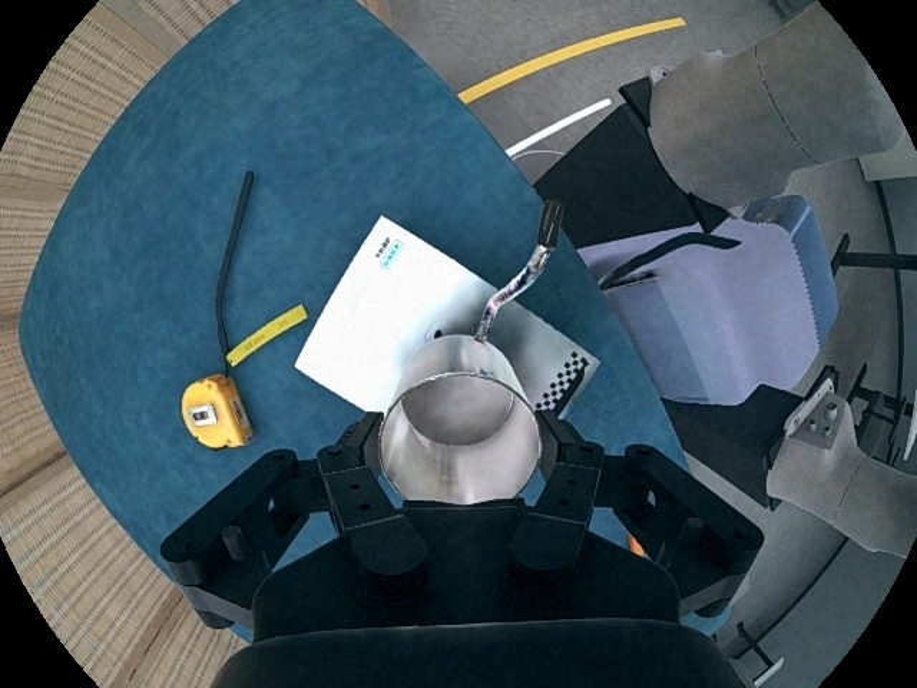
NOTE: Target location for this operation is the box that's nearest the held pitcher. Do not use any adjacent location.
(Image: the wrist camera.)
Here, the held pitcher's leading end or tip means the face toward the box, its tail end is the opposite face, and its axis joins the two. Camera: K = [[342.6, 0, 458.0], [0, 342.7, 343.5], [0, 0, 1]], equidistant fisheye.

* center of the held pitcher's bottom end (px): (457, 392)
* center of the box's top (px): (451, 365)
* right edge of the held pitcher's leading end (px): (515, 392)
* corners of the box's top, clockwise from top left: (380, 214), (601, 361), (510, 489), (293, 366)
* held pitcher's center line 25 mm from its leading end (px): (458, 406)
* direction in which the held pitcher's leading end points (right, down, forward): [-0.01, -0.15, 0.99]

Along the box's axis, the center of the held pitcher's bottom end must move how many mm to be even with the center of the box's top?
Can't tell exactly when looking along the axis: roughly 15 to 39 mm. A side view would settle it.
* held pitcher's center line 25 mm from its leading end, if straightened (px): (461, 407)
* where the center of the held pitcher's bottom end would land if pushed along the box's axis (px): (454, 381)

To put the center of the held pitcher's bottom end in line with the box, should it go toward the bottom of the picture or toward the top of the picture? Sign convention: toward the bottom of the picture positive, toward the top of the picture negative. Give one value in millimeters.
-11

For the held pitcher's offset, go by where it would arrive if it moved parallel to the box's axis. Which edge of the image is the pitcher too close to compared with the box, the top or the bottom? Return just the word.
bottom

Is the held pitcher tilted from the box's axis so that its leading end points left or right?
right

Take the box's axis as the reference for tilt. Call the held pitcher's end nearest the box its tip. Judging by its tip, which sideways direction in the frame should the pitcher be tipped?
Left

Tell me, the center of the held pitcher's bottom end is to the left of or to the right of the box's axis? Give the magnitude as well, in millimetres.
2 mm right

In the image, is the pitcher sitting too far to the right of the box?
Yes
